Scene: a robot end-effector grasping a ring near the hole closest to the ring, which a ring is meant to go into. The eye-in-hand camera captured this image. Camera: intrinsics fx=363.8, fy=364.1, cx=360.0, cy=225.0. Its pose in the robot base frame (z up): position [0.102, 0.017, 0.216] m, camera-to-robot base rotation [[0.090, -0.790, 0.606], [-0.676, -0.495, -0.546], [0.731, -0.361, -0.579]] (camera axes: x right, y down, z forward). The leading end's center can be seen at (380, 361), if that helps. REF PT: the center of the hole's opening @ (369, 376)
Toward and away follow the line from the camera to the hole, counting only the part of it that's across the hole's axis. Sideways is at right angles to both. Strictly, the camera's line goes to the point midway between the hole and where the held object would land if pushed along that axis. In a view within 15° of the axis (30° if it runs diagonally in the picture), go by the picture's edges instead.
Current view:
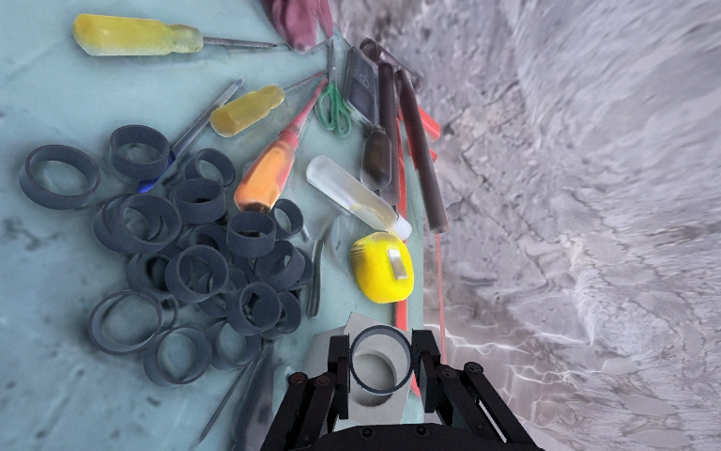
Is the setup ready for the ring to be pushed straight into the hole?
Not yet. Tilt the ring's rear end 11 deg away from the camera, pivoting on its leading end. Shift the ring 2.6 mm left and 3.1 mm away from the camera. Then guide it straight in.
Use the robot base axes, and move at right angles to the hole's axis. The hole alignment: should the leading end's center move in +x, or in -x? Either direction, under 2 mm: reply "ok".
+x
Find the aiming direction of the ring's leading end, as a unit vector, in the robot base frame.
[0.18, -0.72, -0.67]
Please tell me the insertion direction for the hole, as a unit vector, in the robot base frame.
[0.00, -0.68, -0.73]
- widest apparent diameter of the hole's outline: 58 px
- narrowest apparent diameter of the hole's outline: 54 px
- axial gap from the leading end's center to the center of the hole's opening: 41.2 mm
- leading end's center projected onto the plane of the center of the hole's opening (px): (372, 383)
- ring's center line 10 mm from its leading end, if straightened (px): (382, 355)
